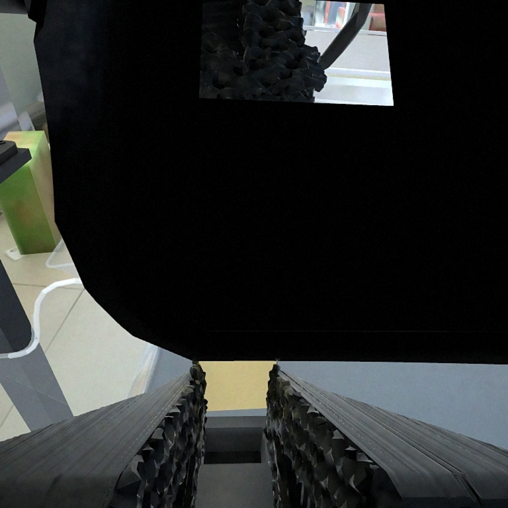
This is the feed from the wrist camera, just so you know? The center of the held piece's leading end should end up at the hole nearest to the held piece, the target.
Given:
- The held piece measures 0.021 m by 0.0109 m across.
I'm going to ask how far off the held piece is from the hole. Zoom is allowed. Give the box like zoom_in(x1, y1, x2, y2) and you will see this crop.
zoom_in(150, 308, 350, 508)
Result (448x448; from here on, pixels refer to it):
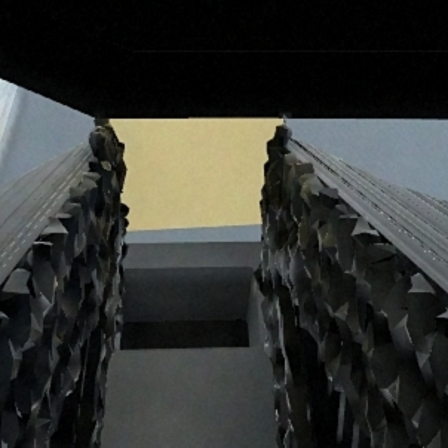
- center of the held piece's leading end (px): [190, 195]
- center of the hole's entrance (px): [187, 306]
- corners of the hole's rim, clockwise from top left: [118, 268], [255, 266], [260, 346], [112, 350]
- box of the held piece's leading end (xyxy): [111, 160, 272, 235]
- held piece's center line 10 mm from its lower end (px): [192, 144]
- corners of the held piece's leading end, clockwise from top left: [113, 166], [262, 160], [272, 226], [111, 235]
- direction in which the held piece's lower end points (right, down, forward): [-0.05, 0.86, 0.51]
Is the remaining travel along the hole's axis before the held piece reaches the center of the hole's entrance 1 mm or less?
no
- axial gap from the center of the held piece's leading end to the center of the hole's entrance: 35 mm
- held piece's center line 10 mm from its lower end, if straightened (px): [192, 152]
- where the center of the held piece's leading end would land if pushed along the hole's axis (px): [185, 316]
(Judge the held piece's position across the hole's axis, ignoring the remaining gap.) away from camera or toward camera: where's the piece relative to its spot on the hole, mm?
toward camera, 2 mm
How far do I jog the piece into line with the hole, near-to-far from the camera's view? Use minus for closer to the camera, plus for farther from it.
+2 mm
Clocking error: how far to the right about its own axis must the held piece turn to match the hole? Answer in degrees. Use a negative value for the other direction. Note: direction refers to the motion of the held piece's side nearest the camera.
-2
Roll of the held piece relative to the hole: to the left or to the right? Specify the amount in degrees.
right, 2°
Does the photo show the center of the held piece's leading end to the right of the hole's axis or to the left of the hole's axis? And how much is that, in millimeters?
0 mm
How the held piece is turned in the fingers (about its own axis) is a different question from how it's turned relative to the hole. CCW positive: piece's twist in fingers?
+3°
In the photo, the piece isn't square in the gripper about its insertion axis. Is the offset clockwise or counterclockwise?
Counterclockwise
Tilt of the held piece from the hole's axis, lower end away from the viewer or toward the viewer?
toward
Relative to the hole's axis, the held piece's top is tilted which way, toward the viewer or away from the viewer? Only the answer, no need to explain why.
away
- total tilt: 7°
